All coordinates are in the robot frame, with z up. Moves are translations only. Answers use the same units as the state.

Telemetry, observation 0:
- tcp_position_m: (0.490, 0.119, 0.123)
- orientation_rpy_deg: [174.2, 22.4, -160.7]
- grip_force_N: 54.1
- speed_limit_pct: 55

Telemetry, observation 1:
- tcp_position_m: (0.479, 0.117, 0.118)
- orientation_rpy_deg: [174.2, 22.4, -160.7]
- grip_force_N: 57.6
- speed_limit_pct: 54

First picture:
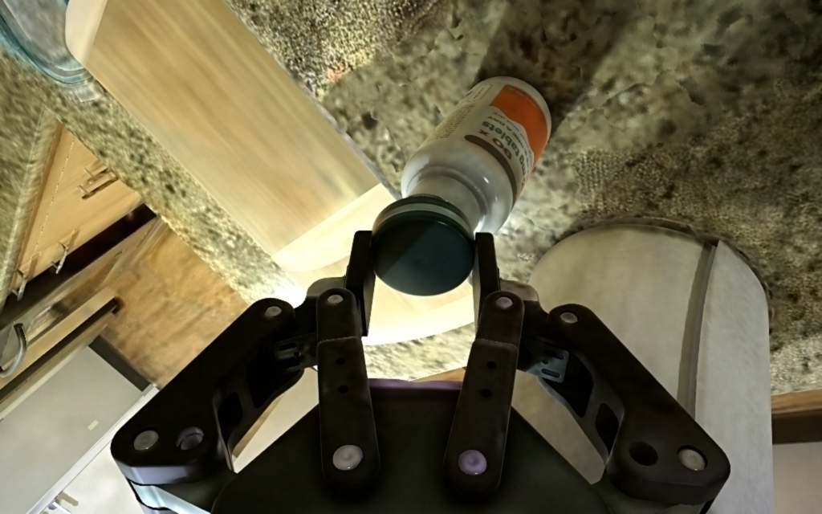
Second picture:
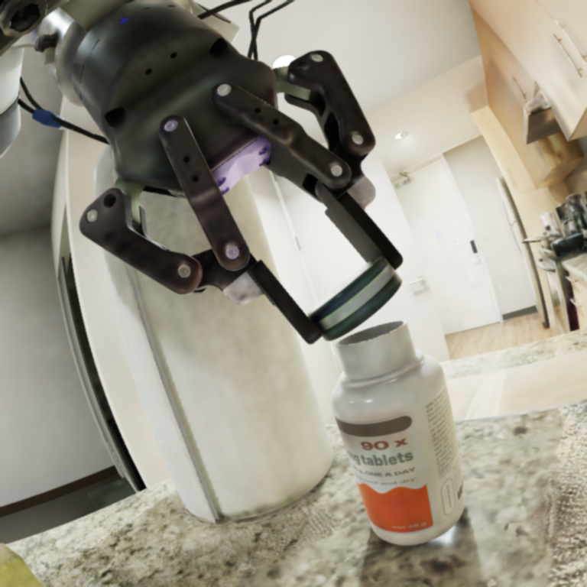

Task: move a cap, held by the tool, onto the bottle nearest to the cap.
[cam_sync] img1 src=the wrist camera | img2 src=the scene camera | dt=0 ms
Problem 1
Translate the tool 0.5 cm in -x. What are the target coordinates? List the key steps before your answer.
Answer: Now at (0.479, 0.117, 0.118)
Move by (-0.005, 0.000, 0.000)
x: 0.479 - 0.005 = 0.474
y: 0.117 + 0.000 = 0.117
z: 0.118 + 0.000 = 0.118
Answer: (0.474, 0.117, 0.118)

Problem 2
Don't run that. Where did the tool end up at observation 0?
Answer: (0.490, 0.119, 0.123)
